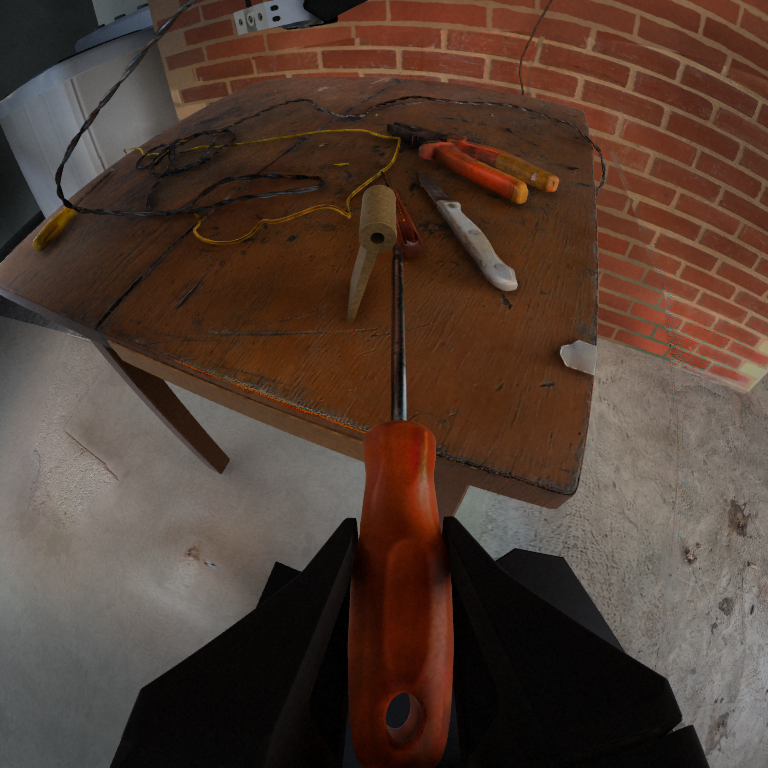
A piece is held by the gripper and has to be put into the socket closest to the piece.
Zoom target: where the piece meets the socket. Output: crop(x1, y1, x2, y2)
crop(350, 200, 450, 300)
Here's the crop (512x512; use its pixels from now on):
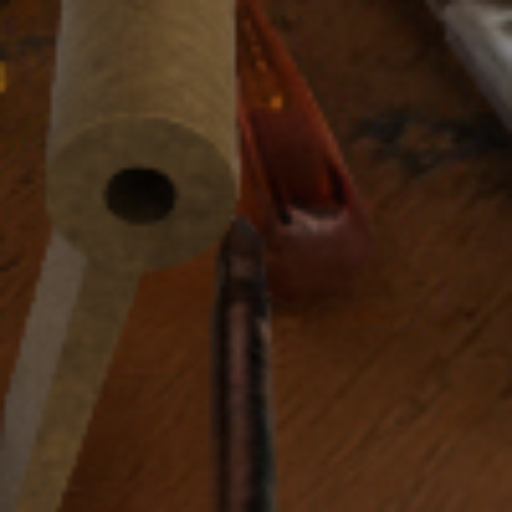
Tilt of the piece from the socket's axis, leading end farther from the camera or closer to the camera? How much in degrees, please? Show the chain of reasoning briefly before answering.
If it were straight, the piece would be seen about 36° from end-on
It's seen about 32° from end-on
Its rear end leans 36 - 32 = 4° closer to the camera, so its leading end points farther from the camera
So: 4° farther
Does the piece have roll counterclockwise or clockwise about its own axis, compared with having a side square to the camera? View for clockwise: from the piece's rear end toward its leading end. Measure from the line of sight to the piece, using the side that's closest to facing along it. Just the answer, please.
Clockwise
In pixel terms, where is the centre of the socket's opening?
[140, 195]
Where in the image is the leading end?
[238, 217]
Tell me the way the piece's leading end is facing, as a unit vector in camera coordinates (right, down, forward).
[0.01, -0.79, 0.61]
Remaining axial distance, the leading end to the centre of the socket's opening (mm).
3.8 mm
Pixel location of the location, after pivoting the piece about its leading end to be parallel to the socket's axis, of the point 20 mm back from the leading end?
[241, 348]
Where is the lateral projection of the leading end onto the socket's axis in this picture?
[139, 218]
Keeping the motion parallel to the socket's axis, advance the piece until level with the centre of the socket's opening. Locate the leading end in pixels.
[238, 195]
